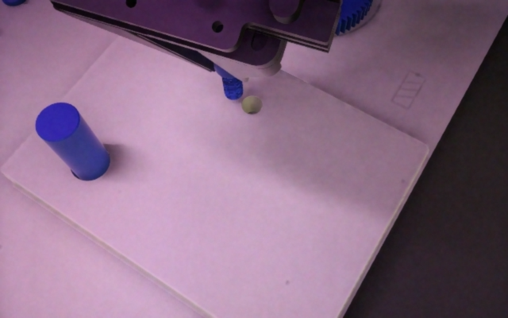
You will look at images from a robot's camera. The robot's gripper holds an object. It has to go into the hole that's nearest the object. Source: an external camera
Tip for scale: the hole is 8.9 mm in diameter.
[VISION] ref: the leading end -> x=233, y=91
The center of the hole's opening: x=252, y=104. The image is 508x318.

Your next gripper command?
Move the object 7.4 mm right and 5.2 mm closer to the camera. Then slide it straight in.
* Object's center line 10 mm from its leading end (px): x=232, y=79
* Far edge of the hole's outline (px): x=251, y=95
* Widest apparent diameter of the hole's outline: 21 px
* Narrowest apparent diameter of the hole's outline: 18 px
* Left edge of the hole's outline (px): x=241, y=105
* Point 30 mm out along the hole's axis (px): x=249, y=65
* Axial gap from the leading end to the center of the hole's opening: 3.7 mm
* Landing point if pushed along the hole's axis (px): x=234, y=96
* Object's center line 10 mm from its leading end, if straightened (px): x=232, y=79
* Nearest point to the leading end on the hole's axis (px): x=251, y=100
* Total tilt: 0 deg
